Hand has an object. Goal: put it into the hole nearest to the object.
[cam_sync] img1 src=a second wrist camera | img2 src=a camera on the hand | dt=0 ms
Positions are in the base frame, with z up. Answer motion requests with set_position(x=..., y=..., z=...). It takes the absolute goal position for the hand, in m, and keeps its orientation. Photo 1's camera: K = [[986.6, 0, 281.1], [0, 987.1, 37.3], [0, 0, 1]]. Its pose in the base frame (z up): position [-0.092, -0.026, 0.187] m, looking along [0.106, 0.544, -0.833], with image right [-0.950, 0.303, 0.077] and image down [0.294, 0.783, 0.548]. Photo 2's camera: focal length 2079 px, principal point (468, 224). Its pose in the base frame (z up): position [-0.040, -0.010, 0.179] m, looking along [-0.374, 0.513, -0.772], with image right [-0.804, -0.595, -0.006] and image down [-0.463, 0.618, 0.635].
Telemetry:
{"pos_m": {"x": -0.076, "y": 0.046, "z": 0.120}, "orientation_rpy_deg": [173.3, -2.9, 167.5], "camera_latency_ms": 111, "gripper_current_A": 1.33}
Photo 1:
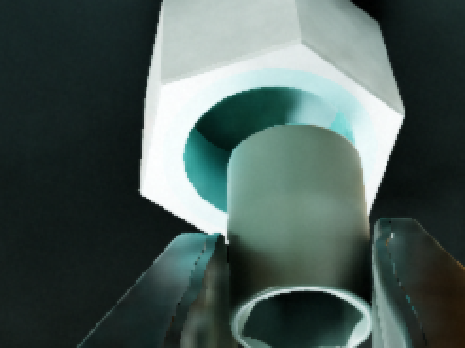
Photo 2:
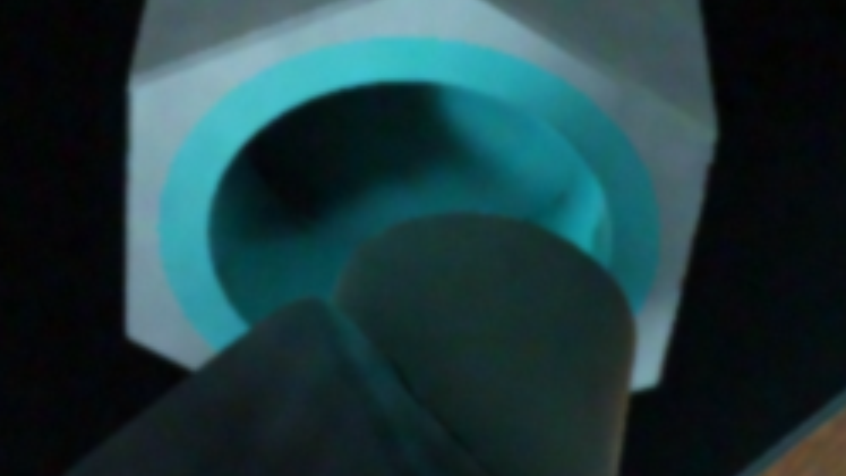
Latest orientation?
[173.3, -2.9, 167.5]
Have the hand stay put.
set_position(x=-0.076, y=0.046, z=0.120)
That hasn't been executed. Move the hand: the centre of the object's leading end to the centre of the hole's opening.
set_position(x=-0.073, y=0.048, z=0.115)
